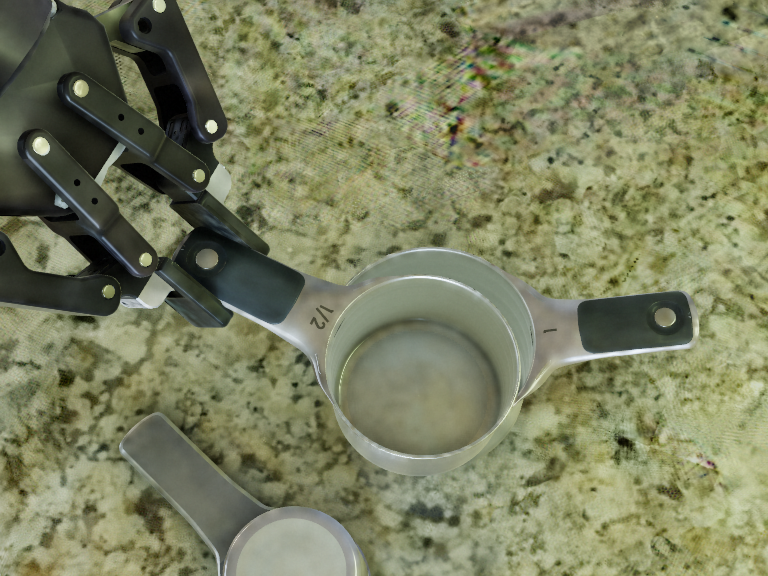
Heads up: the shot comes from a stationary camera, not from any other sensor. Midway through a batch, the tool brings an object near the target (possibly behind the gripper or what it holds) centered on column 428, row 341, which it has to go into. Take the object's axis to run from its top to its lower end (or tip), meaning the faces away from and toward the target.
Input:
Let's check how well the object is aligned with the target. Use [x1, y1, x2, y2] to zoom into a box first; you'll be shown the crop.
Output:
[160, 106, 630, 576]
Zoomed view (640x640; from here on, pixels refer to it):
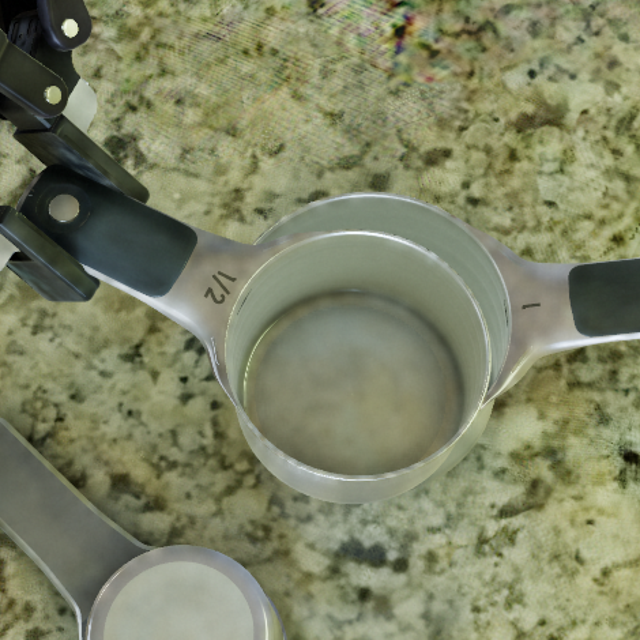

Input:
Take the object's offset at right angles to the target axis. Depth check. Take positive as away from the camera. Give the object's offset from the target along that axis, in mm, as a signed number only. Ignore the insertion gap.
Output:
-25

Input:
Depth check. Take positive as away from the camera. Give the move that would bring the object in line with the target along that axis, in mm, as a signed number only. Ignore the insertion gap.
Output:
+25

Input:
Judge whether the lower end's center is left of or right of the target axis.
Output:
Left

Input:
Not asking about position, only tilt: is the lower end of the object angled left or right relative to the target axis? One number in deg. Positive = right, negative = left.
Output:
-6

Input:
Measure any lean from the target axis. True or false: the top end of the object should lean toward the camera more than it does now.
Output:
False
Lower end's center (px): [350, 394]
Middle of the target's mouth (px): [365, 321]
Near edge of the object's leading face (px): [362, 505]
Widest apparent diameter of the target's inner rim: 284 px
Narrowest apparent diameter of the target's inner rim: 257 px
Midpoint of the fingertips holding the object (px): [102, 247]
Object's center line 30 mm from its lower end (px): [356, 357]
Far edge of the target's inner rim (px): [350, 196]
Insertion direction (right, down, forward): [0.07, 0.45, 0.89]
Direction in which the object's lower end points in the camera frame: [-0.03, 0.41, 0.91]
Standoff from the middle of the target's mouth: 6 mm
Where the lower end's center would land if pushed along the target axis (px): [351, 403]
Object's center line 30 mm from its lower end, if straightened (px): [344, 352]
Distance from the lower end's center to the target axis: 26 mm
